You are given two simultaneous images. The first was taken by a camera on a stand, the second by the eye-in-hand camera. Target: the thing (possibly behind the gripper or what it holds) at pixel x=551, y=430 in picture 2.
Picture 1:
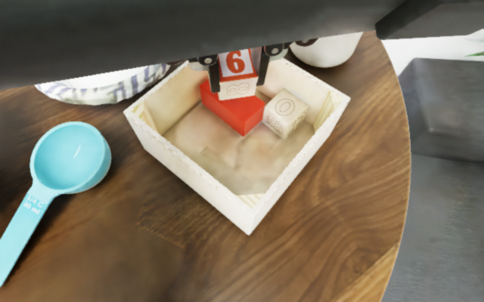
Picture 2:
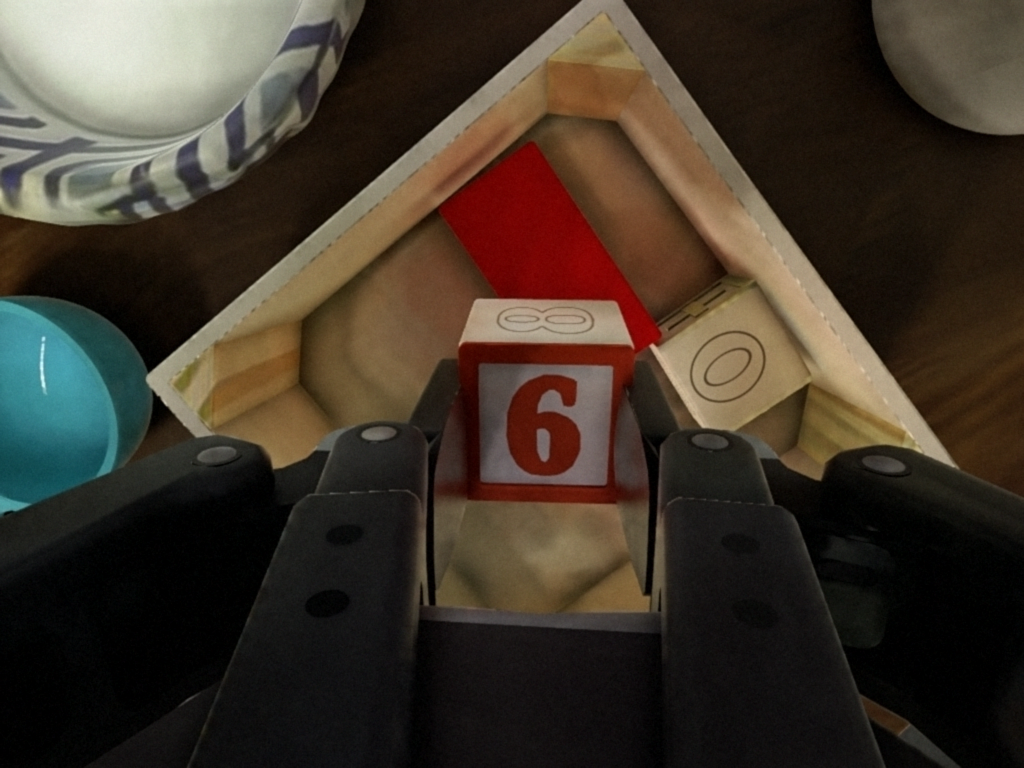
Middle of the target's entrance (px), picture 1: x=239, y=104
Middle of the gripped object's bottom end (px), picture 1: x=233, y=82
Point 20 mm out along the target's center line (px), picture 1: x=240, y=88
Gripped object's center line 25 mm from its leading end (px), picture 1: x=234, y=64
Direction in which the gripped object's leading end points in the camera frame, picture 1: [-0.06, 0.30, 0.95]
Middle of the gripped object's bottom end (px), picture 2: x=544, y=367
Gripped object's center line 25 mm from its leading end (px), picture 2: x=543, y=416
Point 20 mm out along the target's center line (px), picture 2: x=552, y=457
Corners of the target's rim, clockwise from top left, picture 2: x=170, y=382, x=603, y=11, x=942, y=480, x=509, y=766
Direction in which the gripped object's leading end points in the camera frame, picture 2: [0.05, -0.36, 0.93]
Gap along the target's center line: 9.2 mm
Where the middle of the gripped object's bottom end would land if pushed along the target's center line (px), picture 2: x=544, y=360
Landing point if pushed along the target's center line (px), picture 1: x=233, y=89
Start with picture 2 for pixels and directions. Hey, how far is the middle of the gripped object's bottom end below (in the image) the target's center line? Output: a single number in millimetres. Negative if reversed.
-15.9
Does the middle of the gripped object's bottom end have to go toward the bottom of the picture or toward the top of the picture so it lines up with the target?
Down
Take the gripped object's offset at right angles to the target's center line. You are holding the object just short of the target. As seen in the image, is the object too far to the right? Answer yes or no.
No
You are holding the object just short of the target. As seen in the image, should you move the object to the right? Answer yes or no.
Yes
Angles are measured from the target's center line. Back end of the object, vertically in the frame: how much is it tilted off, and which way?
10°, down
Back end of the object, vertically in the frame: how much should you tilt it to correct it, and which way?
10°, up
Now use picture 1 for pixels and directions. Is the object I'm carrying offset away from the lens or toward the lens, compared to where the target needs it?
It's offset away from the lens.
